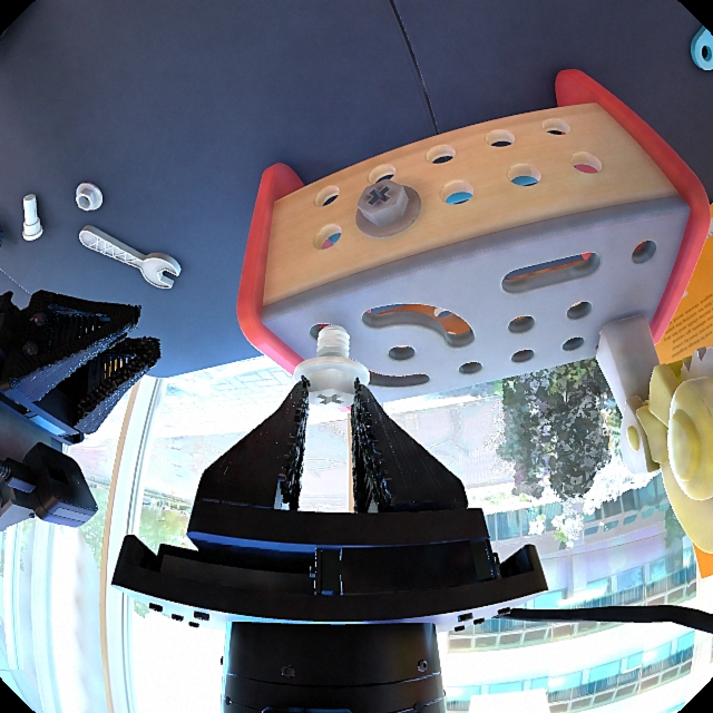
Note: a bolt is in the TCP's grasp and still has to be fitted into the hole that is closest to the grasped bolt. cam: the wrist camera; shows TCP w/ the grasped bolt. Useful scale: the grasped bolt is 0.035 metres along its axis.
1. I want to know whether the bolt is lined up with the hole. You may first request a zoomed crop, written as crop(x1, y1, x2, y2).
crop(260, 280, 440, 460)
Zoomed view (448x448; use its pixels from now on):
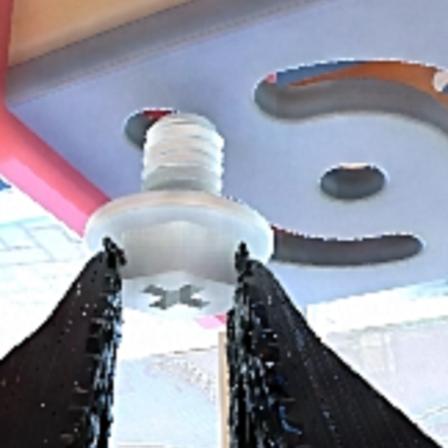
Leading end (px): (182, 131)
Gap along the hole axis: 6.8 mm
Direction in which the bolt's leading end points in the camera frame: [0.01, -0.86, 0.51]
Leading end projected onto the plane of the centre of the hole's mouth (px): (184, 104)
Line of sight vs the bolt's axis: 56°

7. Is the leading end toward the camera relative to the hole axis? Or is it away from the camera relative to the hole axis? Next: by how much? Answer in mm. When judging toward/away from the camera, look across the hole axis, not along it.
Toward, 10.5 mm

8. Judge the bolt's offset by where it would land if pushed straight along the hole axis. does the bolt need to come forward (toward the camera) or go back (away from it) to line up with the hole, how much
back, 10.5 mm
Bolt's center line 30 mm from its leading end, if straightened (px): (175, 270)
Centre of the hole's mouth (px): (161, 132)

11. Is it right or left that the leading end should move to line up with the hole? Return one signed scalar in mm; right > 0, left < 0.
-4.3

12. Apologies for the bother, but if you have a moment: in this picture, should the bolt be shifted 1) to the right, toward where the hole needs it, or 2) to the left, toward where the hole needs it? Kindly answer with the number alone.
2
